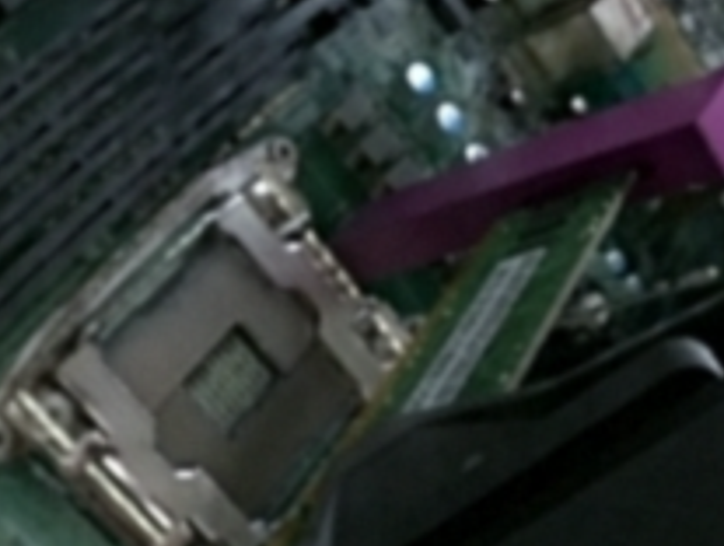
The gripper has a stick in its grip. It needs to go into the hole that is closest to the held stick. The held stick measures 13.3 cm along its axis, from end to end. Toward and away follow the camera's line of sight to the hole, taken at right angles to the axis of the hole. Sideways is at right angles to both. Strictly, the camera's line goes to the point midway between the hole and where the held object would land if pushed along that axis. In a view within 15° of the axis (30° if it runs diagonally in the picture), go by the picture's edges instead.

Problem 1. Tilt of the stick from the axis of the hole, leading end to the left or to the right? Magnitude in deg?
4 degrees left

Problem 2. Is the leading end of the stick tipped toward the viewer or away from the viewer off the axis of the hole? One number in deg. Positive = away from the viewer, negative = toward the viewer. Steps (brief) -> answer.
Leading end at [563, 198]
50 mm back along its center line: [440, 389]
If it were straight, that would be at [410, 392]
The difference has a component of 18.3 px toward the viewer
At about 3.51 px/mm, that's 18.3 / 3.51 = 5.2 mm
Its tail end leans asin(5.2 / 50) = 6° that way, so its leading end points away from the viewer
Final answer: 6
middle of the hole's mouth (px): [582, 188]
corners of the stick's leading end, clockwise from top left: [496, 220], [633, 168], [637, 174], [500, 226]
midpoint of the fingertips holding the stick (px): [379, 452]
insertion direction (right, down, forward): [0.51, -0.71, 0.48]
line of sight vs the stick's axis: 40 degrees
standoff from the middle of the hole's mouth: 4.8 mm
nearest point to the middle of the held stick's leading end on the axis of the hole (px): [571, 203]
